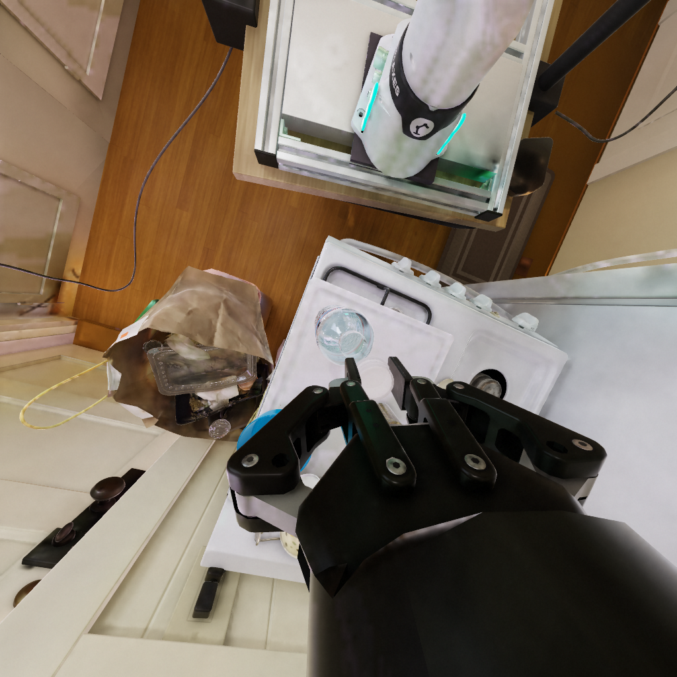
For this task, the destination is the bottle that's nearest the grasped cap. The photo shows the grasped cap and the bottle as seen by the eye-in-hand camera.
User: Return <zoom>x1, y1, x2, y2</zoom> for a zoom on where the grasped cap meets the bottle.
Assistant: <zoom>300, 310, 410, 420</zoom>
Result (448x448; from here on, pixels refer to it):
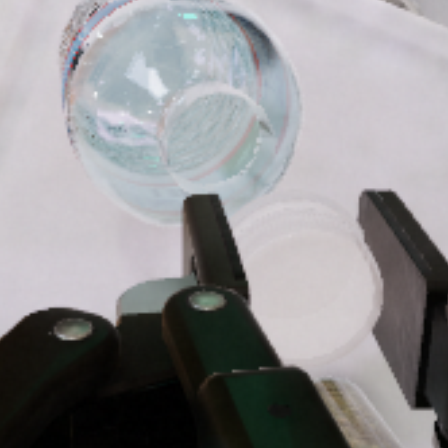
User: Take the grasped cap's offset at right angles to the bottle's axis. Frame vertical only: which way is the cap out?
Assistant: Toward the bottom
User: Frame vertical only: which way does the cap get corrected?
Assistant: Toward the top
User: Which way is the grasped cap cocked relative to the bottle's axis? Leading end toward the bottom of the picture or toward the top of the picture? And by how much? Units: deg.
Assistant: Up, 9 deg
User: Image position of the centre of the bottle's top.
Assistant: (221, 148)
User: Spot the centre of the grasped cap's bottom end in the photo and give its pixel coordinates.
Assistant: (289, 261)
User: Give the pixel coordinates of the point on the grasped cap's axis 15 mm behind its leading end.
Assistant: (306, 303)
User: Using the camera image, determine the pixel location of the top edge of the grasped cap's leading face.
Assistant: (293, 189)
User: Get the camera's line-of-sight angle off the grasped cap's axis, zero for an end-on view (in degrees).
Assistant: 29 deg
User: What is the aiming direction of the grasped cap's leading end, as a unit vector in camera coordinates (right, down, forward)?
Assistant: [-0.05, -0.32, 0.95]
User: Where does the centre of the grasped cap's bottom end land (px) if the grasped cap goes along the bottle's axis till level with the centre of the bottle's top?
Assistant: (245, 210)
